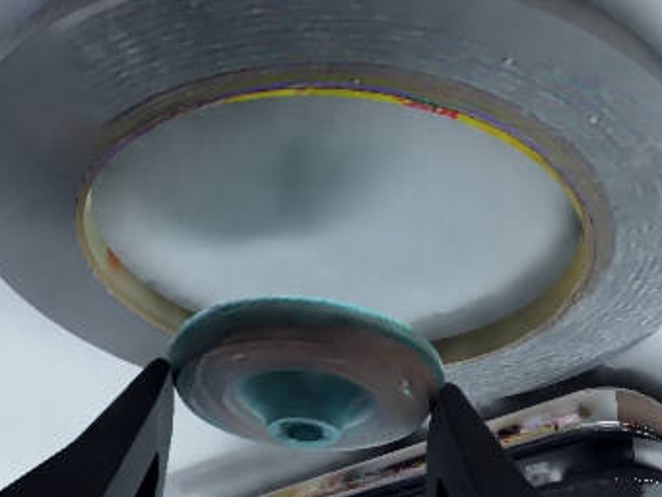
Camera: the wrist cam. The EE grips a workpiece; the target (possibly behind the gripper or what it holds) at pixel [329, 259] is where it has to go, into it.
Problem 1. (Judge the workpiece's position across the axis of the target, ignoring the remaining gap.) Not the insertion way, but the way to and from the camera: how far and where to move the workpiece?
8 mm closer to the camera

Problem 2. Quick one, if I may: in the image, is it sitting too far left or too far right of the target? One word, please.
left
